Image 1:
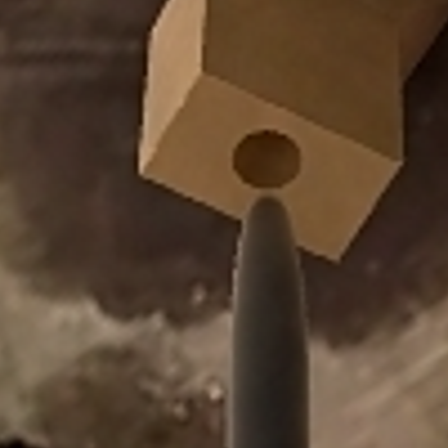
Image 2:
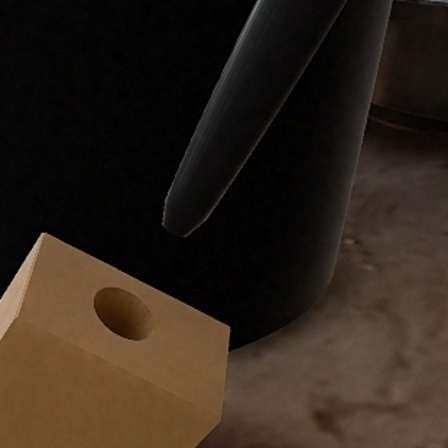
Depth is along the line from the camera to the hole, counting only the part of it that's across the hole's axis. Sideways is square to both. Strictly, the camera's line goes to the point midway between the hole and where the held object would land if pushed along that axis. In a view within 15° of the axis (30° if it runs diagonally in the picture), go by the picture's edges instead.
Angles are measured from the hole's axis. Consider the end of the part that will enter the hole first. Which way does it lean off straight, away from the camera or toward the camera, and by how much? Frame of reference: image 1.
Away from the camera, 12.0°

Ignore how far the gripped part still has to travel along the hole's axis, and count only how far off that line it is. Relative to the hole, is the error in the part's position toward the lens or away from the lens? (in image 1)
Toward the lens

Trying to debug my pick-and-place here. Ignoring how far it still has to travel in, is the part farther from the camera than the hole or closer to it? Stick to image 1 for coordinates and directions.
Closer

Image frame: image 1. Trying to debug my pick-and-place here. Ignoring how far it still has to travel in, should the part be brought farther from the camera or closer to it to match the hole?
Farther
